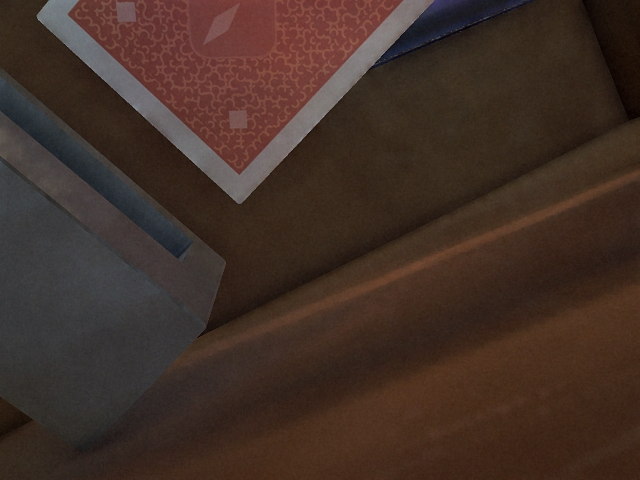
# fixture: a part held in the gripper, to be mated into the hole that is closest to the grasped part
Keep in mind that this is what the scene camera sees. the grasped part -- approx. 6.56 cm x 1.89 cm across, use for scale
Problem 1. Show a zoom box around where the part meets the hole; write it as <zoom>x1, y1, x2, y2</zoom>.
<zoom>0, 0, 360, 360</zoom>
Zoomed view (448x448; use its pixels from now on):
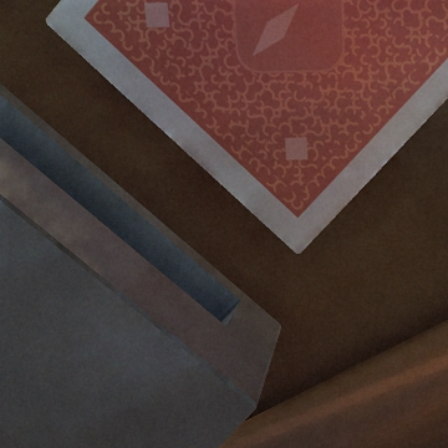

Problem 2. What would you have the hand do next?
Twist the part 3° anticlockwise, as seen from its rear end. Move the part 4 mm to the left and 6 mm toward the viewer. Then guide it straight in.

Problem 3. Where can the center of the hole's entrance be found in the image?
(107, 205)

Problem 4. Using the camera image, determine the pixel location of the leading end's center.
(188, 143)

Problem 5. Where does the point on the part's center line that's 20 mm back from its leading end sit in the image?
(251, 73)

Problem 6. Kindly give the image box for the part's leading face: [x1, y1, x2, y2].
[41, 20, 307, 256]

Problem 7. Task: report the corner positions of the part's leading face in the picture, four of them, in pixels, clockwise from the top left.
(41, 20), (85, 35), (307, 243), (297, 256)

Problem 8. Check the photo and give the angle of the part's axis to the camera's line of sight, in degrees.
79

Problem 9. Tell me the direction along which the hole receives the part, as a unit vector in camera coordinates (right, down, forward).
[-0.69, 0.71, 0.12]

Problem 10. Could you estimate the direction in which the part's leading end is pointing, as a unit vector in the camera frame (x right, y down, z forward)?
[-0.70, 0.70, 0.15]

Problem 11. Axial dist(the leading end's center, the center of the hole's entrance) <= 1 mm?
no

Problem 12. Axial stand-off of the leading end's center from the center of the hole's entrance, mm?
20 mm

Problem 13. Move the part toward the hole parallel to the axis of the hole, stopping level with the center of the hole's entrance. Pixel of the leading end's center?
(128, 212)

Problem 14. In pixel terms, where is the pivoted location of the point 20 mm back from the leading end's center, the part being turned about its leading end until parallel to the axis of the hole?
(251, 73)

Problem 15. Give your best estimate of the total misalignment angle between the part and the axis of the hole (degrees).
2
